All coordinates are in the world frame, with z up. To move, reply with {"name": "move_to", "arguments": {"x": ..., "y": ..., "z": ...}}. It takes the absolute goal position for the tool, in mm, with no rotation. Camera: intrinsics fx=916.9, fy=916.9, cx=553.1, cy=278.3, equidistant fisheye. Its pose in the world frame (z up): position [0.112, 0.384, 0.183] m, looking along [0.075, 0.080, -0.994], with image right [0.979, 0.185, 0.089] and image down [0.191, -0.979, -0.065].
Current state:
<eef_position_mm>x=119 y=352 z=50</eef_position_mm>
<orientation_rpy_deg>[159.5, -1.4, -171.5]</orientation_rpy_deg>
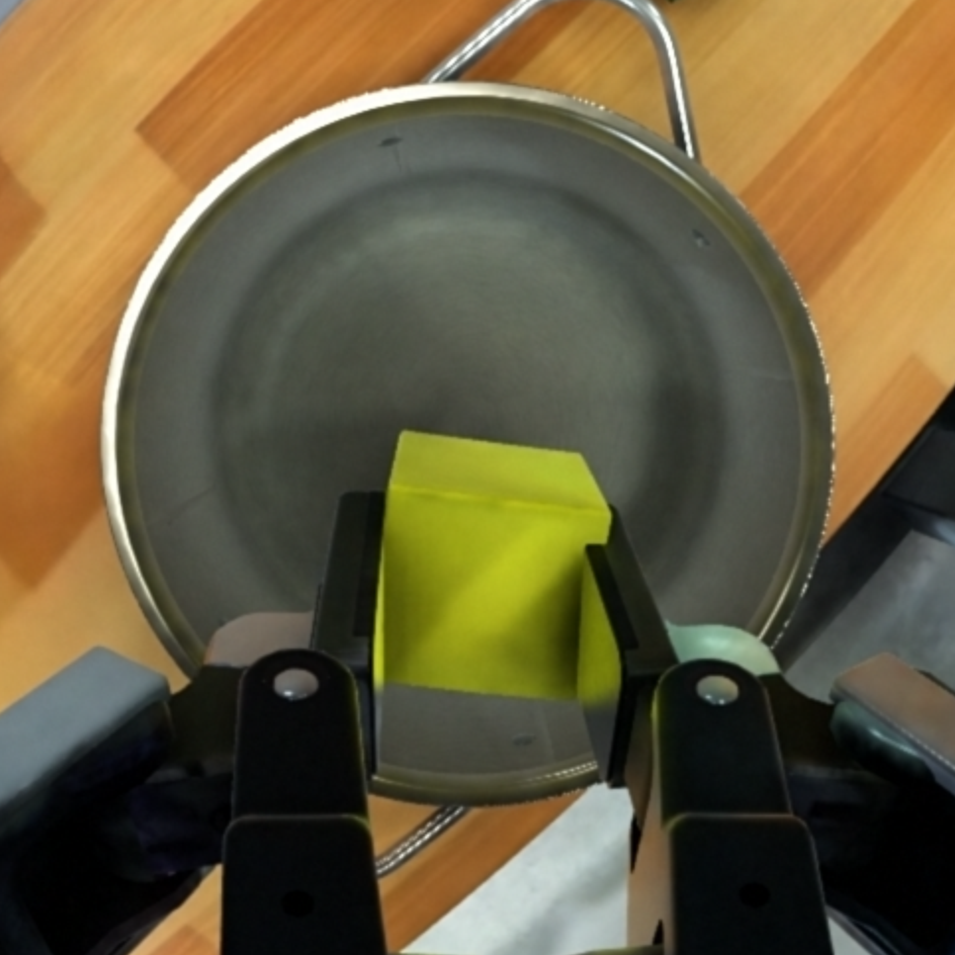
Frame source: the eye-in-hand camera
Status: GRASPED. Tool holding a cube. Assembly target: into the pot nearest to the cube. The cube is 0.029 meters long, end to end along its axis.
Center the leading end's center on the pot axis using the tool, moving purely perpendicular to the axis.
{"name": "move_to", "arguments": {"x": 115, "y": 361, "z": 50}}
